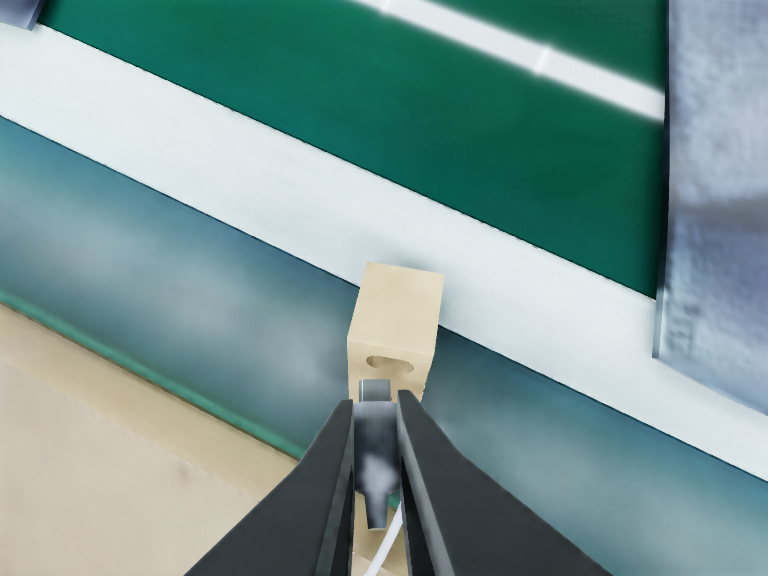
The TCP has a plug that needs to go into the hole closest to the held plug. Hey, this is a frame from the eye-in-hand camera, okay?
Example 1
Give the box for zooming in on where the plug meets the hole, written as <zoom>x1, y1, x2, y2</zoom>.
<zoom>170, 280, 460, 570</zoom>
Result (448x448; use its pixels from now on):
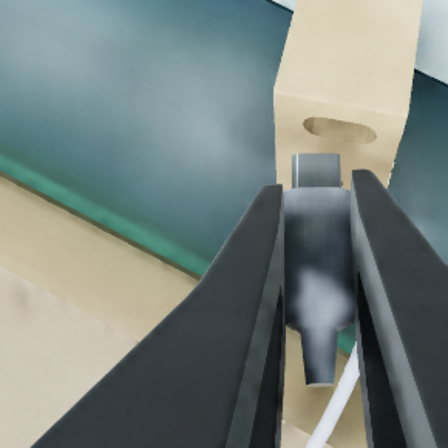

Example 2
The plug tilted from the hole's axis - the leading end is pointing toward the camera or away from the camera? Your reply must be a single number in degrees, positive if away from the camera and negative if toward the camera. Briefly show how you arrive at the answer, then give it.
If it were straight, the plug would be seen about 65° from end-on
It's seen about 67° from end-on
Its back end leans 67 - 65 = 2° away from the camera, so its leading end points toward the camera
=> -2

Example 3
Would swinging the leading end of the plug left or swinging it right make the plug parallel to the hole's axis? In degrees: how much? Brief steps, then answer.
Leading end at (316, 156)
30 mm back along its center line: (319, 350)
If it were straight, that would be at (276, 345)
The difference has a component of 42.9 px right
At about 6.92 px/mm, that's 42.9 / 6.92 = 6.2 mm
Its back end leans asin(6.2 / 30) = 12° that way, so its leading end points left
=> Right, 12°

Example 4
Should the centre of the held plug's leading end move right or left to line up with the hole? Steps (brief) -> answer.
Leading end at (316, 156), hole at (339, 130)
Gap along the axis ≈ 5.7 mm
Pushed straight in, it lands at (322, 126)
Its miss has a component of 18.0 px left
Scale that way ≈ 5.77 px/mm
Offset = 18.0 / 5.77 = 3.1 mm
=> Right
